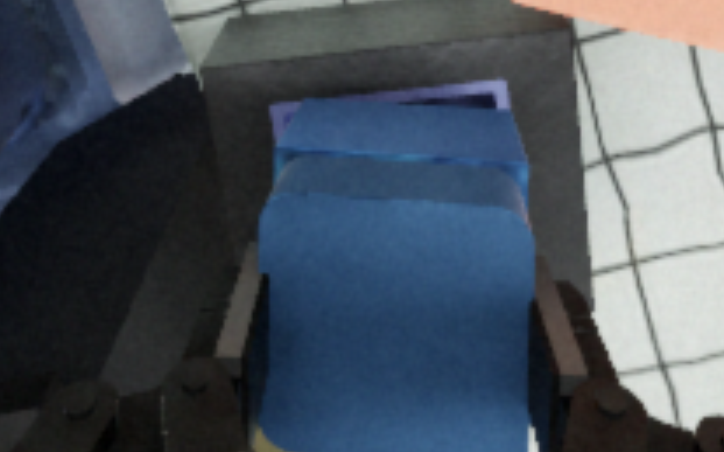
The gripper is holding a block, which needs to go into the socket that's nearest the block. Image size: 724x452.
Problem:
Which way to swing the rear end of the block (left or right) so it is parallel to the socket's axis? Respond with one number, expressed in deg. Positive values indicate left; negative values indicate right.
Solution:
-4
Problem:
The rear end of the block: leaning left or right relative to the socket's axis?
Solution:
left
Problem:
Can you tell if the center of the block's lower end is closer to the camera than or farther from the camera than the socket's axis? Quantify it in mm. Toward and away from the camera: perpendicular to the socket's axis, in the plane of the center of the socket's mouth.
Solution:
4.2 mm closer
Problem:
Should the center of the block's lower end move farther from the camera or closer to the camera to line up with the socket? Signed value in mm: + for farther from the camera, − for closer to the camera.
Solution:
4.2
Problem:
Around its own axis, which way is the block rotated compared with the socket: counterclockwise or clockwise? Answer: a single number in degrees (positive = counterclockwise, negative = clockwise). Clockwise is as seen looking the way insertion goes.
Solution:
-8
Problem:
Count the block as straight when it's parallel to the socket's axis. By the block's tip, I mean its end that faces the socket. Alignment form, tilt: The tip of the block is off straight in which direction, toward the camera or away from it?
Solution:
The tip is off straight by 10° away from the camera.
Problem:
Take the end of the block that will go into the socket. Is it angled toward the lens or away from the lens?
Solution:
Away from the lens
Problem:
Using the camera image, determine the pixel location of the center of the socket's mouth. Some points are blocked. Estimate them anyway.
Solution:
x=400, y=198
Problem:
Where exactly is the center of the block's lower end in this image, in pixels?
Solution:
x=403, y=205
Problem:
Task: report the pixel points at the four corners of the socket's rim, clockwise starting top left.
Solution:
x=282, y=114, x=495, y=91, x=515, y=279, x=314, y=296
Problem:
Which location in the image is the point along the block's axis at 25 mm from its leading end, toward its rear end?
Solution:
x=398, y=251
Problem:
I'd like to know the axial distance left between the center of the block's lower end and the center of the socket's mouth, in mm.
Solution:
9.6
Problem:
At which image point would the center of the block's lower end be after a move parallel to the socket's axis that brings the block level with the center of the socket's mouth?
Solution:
x=402, y=186
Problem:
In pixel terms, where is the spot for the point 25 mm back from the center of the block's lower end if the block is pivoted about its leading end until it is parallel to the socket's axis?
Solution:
x=406, y=266
